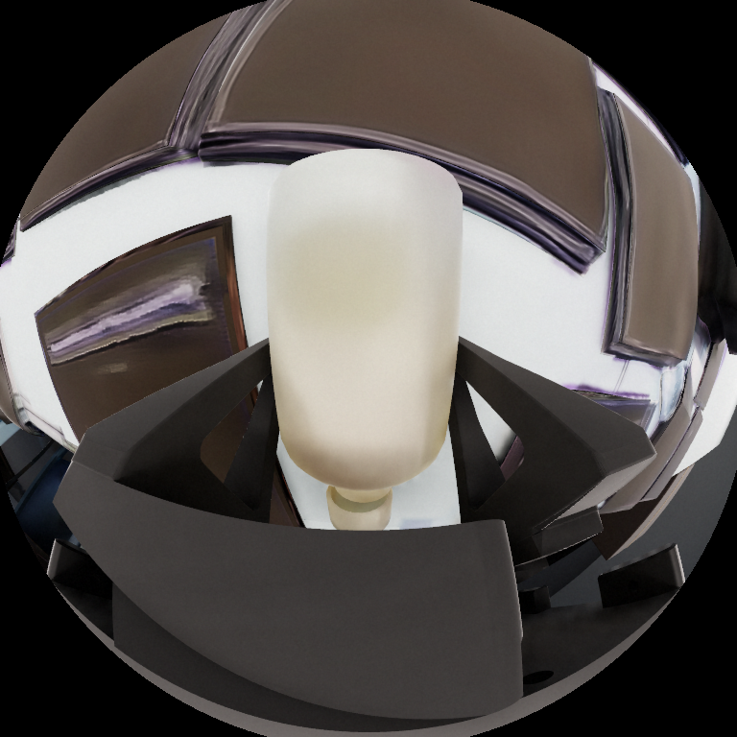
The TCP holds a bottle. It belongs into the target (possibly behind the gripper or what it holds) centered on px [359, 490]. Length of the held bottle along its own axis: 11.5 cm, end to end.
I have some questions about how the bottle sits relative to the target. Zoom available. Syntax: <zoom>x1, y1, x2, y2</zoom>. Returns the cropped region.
<zoom>200, 210, 550, 560</zoom>
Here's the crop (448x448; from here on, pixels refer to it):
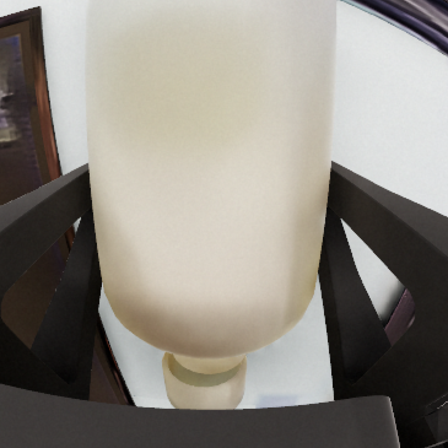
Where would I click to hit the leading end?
(209, 346)
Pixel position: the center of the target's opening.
(204, 358)
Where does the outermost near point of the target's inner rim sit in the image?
(204, 387)
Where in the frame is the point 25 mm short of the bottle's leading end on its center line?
(209, 288)
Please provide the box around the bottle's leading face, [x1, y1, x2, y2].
[172, 323, 246, 374]
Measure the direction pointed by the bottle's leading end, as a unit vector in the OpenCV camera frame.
[-0.01, 0.94, 0.34]
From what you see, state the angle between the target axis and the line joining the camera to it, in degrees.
42.7
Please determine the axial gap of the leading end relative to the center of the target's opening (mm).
6.0
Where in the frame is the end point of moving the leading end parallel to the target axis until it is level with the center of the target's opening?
(209, 358)
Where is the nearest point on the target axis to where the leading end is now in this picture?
(204, 347)
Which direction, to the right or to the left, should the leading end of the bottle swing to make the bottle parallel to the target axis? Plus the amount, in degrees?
0.7° right
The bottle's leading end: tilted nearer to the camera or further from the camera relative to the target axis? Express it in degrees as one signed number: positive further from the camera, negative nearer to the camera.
-0.7
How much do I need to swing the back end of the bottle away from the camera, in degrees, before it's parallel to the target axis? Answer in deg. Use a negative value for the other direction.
-0.7
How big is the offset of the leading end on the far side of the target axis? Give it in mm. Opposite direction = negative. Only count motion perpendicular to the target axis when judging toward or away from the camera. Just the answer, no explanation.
0.1
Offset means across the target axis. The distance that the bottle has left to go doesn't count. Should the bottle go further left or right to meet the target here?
left
